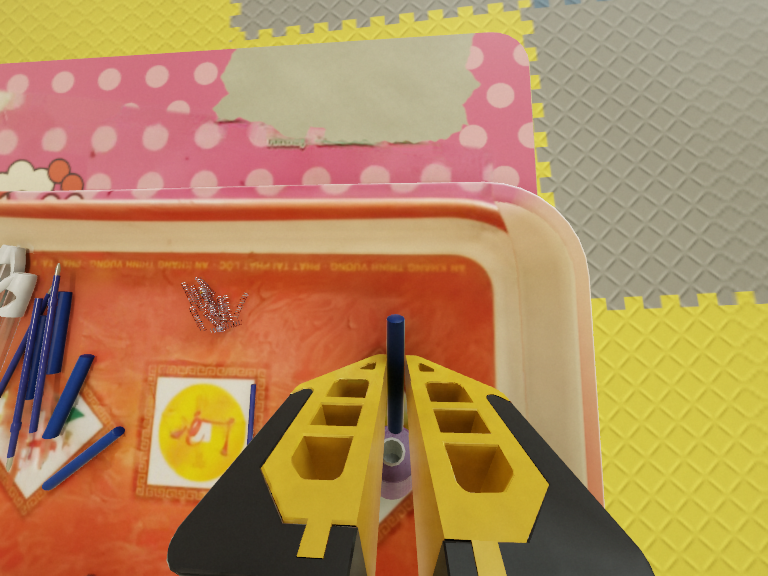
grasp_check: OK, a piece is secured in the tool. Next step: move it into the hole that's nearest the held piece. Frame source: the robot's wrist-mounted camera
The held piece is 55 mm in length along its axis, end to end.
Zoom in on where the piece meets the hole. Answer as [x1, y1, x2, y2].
[330, 360, 460, 490]
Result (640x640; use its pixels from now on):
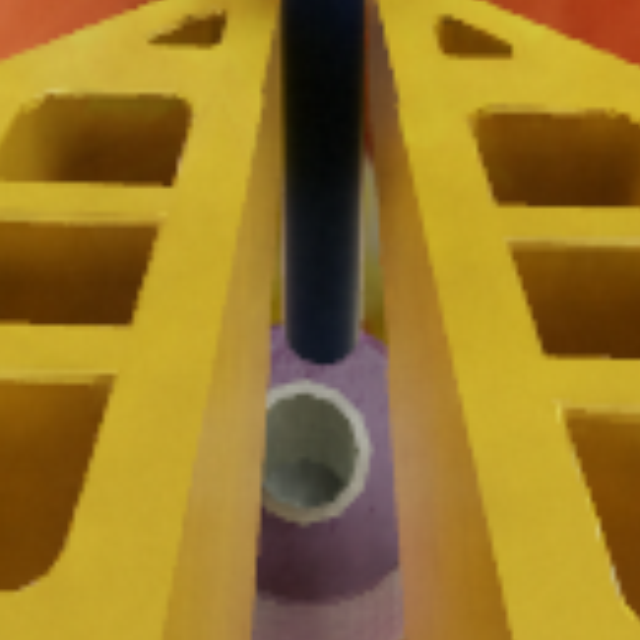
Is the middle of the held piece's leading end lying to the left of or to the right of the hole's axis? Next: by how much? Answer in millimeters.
right, 2 mm
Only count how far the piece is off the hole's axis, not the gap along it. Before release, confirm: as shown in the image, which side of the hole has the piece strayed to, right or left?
Right
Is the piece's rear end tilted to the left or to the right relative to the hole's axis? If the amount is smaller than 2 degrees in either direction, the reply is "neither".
neither
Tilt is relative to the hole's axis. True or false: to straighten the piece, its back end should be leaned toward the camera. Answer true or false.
true
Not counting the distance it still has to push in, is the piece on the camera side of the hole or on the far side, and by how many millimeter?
On the far side, 2 mm.
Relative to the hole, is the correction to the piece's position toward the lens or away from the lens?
Toward the lens
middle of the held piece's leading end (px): (322, 332)
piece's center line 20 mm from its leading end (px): (322, 161)
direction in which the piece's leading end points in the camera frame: [0.02, 0.94, 0.35]
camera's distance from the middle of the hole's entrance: 12.9 cm
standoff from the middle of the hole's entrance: 13 mm
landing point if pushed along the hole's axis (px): (320, 421)
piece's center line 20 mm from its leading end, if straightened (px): (324, 179)
